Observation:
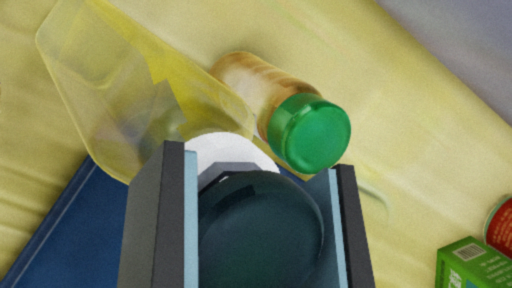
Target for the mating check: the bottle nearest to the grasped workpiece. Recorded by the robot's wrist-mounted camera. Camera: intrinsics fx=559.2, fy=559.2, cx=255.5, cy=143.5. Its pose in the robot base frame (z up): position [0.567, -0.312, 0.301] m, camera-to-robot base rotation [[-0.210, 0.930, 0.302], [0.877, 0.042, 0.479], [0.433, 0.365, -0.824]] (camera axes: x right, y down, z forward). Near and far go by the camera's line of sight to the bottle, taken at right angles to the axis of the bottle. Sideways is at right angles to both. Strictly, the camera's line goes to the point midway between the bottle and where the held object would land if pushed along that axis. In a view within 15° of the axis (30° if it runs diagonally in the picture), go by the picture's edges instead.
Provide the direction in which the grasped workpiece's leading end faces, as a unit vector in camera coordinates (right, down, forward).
[-0.36, -0.30, 0.88]
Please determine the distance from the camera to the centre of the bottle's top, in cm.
13.3 cm
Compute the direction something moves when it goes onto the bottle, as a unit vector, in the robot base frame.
[0.00, 0.00, -1.00]
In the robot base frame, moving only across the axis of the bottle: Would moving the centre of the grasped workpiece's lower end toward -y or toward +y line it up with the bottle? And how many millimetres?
0.0 mm
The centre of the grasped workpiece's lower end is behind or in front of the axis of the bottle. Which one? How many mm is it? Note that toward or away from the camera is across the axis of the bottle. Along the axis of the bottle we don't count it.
Behind, 0.1 mm
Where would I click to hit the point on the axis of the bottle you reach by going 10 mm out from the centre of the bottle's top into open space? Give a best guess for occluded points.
[252, 241]
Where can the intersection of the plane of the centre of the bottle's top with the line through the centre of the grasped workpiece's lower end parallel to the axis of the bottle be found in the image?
[234, 220]
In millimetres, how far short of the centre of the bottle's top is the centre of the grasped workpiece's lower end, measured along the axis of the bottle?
6.8 mm
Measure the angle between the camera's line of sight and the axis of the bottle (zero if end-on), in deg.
38°
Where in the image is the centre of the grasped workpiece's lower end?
[246, 235]
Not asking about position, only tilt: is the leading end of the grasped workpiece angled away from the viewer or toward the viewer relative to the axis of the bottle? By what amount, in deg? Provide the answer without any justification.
Away, 6°
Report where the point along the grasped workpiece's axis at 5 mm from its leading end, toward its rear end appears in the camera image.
[254, 245]
